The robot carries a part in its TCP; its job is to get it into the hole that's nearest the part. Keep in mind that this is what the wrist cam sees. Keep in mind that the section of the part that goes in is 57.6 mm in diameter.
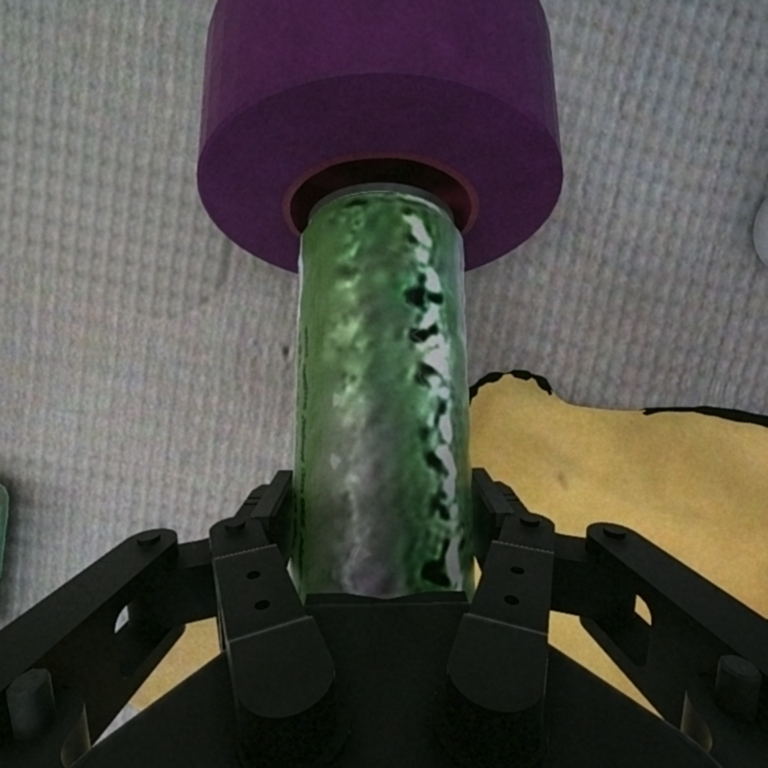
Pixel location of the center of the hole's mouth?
(380, 218)

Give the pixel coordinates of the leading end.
(381, 227)

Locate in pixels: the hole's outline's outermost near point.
(379, 157)

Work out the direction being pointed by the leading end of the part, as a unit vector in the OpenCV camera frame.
[0.00, -0.99, 0.17]

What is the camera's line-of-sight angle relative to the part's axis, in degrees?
60 degrees

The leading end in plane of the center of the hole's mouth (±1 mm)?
Yes

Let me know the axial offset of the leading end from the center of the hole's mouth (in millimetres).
0.6 mm

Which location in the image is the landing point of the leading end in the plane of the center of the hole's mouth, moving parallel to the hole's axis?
(381, 225)

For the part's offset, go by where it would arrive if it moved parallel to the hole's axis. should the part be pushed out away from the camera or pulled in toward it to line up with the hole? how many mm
pulled in toward the camera, 4.4 mm

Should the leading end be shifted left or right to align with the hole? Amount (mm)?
Left, 0.1 mm

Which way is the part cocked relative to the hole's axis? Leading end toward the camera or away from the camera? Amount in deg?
0 degrees

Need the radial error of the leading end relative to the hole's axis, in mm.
4.4 mm
